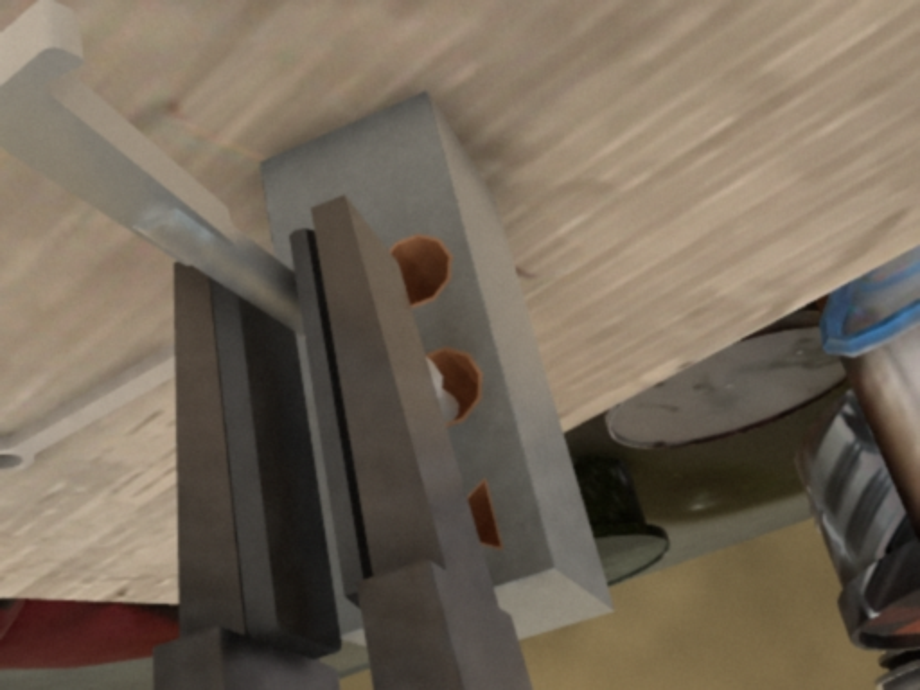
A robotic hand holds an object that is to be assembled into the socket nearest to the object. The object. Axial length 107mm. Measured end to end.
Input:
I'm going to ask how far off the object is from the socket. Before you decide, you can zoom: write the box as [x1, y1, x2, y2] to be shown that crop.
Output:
[380, 300, 580, 500]
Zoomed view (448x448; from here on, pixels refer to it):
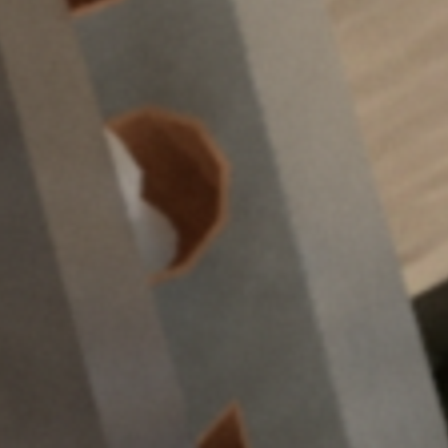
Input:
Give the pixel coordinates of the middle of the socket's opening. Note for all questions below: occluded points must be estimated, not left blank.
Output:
[140, 196]
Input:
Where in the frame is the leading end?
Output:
[147, 244]
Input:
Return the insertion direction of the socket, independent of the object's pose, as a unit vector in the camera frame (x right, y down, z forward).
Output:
[0.33, 0.37, 0.87]
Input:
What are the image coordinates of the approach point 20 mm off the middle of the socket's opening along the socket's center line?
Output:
[35, 95]
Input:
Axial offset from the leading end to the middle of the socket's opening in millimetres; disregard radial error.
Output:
1.1 mm
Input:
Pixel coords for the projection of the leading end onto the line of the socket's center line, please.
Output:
[135, 192]
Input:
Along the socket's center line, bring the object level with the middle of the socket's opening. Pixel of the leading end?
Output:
[152, 249]
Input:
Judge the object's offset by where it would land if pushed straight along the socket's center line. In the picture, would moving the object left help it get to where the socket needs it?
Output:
Yes
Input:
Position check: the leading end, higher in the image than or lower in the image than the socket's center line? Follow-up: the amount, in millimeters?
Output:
4.1 mm lower
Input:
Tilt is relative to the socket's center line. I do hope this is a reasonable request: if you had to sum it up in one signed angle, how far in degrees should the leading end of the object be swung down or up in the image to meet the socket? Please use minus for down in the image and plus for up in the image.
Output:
-6°
